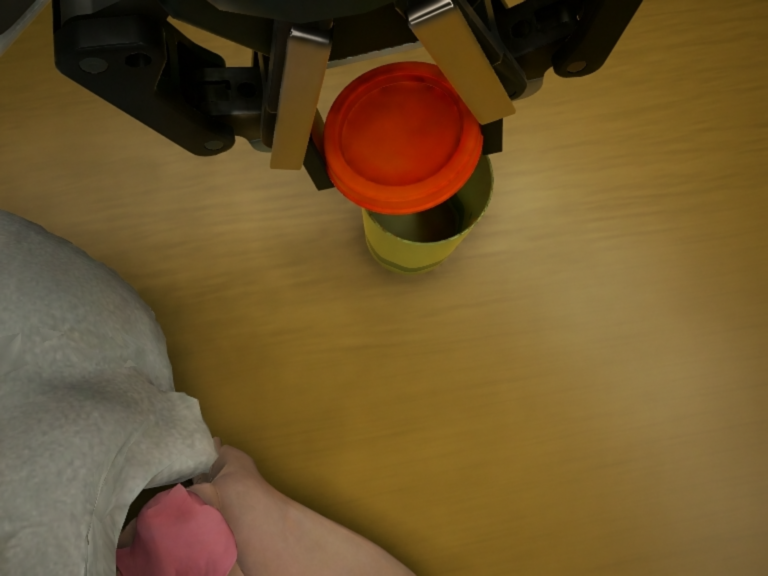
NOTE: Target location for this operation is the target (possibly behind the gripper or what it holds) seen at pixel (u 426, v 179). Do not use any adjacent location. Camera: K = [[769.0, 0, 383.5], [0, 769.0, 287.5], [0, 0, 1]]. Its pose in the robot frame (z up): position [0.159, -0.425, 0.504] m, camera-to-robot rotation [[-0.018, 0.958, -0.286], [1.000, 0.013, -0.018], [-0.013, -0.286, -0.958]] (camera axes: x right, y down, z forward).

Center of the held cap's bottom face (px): x=403, y=140
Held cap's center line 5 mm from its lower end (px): x=401, y=131
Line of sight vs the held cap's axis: 32 degrees
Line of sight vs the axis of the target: 25 degrees
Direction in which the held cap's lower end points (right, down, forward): [0.14, 0.35, 0.93]
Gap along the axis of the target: 11.5 mm
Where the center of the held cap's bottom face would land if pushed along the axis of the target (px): x=403, y=156
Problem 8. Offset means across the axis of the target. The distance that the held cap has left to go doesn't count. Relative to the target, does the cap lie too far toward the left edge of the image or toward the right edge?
It lies too far toward the left edge.
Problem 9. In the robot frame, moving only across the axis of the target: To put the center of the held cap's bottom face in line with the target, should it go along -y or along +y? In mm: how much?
7.8 mm +y
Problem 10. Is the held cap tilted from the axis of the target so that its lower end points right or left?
Right
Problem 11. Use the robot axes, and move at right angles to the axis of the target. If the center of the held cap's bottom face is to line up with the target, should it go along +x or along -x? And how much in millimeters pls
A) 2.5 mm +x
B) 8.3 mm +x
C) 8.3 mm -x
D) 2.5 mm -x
B
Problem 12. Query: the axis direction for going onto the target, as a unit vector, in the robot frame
[0.00, 0.00, -1.00]
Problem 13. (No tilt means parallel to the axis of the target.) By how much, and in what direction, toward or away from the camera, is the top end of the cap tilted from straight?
4° away from the camera
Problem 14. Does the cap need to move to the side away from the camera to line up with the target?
No
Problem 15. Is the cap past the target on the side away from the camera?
Yes
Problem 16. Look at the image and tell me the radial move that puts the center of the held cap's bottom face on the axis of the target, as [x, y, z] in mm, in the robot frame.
[8.3, 7.8, 0.0]
